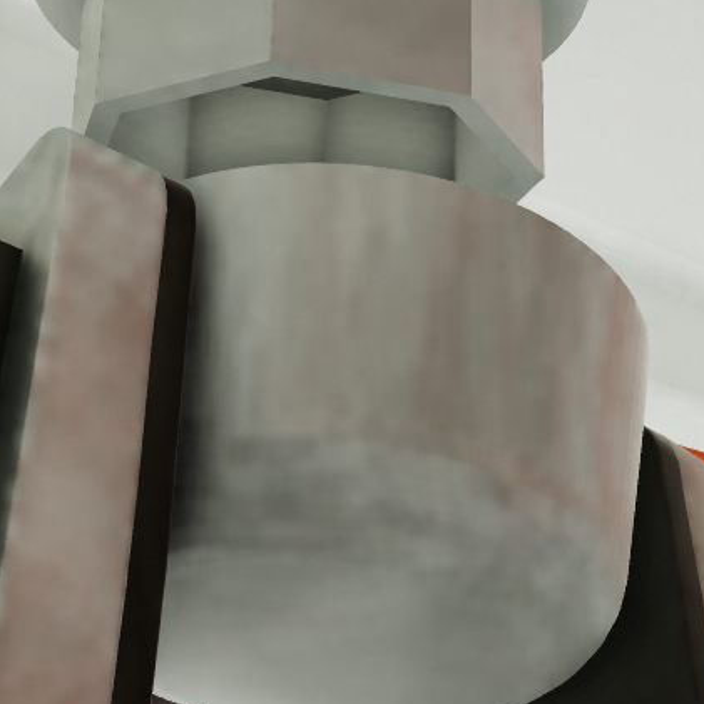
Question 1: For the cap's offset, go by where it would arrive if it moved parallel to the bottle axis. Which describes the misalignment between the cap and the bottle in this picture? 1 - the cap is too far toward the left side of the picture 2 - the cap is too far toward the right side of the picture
2
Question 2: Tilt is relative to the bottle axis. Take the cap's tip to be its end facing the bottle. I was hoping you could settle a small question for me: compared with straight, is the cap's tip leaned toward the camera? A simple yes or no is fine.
No
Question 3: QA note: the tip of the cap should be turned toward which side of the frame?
Left
